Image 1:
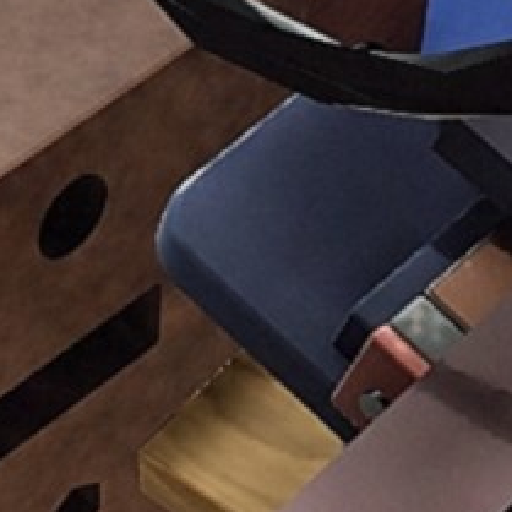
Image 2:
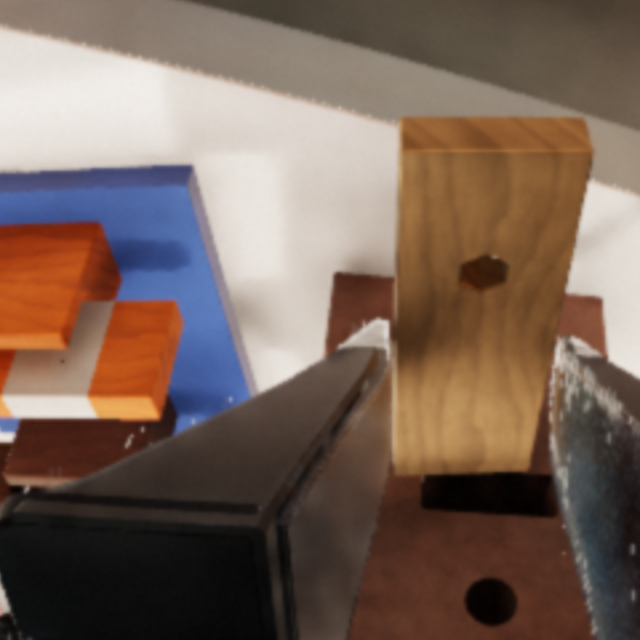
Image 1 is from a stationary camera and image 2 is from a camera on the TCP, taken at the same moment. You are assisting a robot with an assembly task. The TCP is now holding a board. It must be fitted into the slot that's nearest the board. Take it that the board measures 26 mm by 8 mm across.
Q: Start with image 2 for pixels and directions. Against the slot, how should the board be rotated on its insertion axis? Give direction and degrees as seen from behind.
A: Clockwise 5°
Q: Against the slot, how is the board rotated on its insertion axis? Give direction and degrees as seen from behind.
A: Anticlockwise 5°
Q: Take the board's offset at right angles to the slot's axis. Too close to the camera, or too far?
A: Too close.
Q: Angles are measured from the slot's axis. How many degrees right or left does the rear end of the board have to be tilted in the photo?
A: 4° right.
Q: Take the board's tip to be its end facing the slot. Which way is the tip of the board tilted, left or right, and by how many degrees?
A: Right, 4 degrees
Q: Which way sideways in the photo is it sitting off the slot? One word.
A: left
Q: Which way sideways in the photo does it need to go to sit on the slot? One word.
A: right
